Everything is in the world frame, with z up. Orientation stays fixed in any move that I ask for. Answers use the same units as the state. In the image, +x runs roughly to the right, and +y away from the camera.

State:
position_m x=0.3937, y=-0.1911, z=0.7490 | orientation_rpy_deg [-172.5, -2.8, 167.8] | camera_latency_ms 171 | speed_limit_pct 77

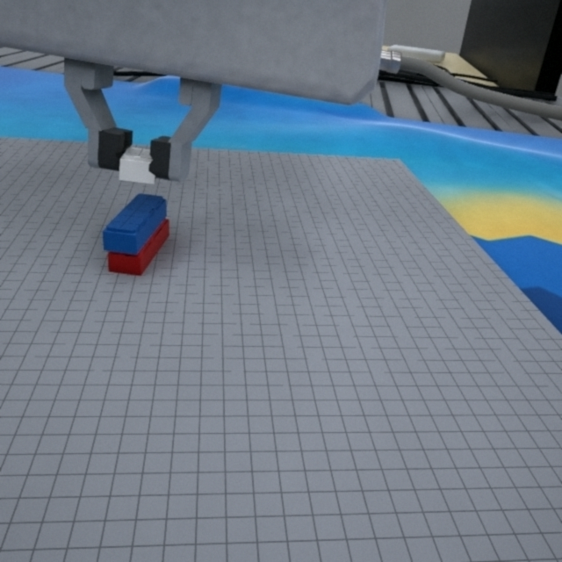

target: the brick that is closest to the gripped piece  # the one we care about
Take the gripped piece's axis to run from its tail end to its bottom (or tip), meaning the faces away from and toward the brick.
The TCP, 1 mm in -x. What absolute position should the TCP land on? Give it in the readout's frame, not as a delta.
x=0.3927, y=-0.1911, z=0.7490
